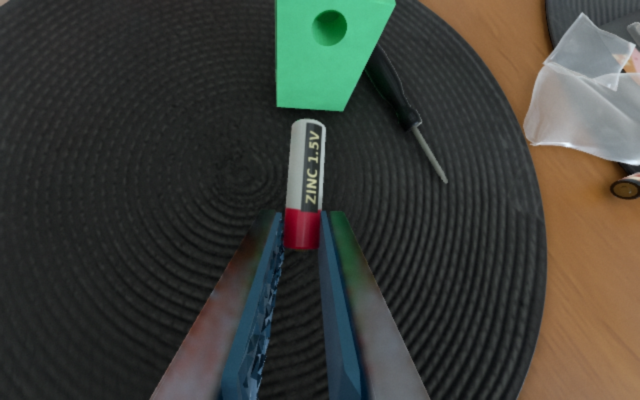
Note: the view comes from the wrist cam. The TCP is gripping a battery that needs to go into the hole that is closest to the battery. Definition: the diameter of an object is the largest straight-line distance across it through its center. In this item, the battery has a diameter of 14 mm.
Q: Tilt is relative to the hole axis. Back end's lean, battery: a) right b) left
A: b

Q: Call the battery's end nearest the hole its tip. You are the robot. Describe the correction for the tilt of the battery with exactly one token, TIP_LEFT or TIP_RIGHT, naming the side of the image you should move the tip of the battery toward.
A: TIP_LEFT

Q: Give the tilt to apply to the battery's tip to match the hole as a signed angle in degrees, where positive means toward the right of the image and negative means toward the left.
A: -7°

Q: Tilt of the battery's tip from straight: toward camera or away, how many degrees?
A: Toward, 2°

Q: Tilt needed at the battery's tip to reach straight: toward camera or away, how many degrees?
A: Away, 2°

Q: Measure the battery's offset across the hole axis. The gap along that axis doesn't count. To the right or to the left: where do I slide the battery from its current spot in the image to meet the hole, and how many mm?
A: To the right, 11.2 mm

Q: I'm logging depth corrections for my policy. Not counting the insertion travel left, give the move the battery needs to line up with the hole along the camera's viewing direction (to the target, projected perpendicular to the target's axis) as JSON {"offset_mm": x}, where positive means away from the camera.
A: {"offset_mm": -7.7}

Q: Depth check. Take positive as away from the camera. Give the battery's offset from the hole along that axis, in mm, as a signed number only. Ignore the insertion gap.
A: +7.7
